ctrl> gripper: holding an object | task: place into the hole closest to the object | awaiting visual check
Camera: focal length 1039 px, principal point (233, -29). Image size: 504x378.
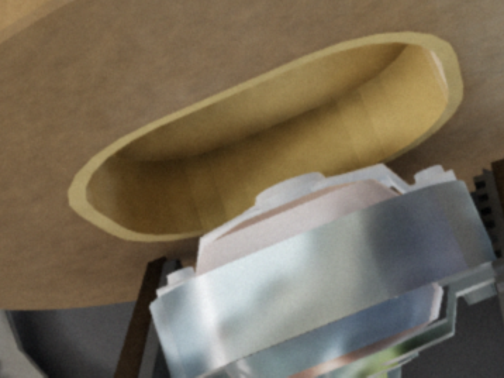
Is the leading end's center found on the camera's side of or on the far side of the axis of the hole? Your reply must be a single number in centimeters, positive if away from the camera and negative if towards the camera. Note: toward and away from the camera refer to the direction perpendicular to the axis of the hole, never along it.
1.56

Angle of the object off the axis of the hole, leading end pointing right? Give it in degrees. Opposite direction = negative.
-1

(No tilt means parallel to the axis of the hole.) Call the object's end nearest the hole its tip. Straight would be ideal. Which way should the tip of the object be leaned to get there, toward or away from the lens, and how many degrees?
Away from the lens, 10°

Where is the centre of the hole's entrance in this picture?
(275, 149)

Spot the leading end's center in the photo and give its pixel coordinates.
(288, 185)

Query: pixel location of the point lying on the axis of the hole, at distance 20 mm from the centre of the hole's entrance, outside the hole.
(313, 256)

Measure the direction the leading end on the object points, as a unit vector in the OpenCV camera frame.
[-0.34, -0.87, 0.36]

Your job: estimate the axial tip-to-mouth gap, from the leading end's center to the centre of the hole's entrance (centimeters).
0.16

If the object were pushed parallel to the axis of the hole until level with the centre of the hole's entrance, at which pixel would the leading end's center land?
(285, 177)

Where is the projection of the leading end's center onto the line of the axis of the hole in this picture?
(278, 157)
